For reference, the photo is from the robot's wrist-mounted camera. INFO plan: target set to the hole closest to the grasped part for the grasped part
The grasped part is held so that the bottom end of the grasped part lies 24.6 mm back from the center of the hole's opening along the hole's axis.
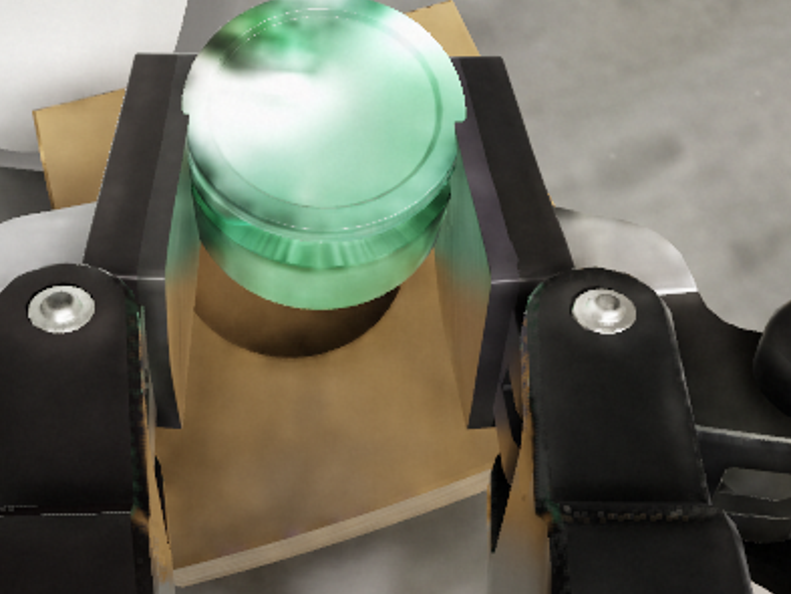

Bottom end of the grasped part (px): x=317, y=191
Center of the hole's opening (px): x=289, y=246
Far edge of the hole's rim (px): x=288, y=143
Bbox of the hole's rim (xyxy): [173, 143, 406, 357]
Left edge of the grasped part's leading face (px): x=188, y=191
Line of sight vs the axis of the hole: 21 degrees
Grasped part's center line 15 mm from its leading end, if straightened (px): x=318, y=132
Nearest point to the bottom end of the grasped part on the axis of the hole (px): x=285, y=172
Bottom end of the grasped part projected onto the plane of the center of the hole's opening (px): x=317, y=262
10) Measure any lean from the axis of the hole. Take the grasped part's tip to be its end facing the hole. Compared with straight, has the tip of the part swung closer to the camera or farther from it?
closer
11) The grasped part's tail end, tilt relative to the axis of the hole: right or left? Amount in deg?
Right, 1 degree
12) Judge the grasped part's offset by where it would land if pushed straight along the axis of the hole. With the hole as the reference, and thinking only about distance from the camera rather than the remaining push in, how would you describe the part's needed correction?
Further from the camera
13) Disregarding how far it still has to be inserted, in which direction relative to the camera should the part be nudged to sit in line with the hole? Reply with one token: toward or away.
away
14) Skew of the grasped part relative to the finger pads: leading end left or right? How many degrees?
0 degrees
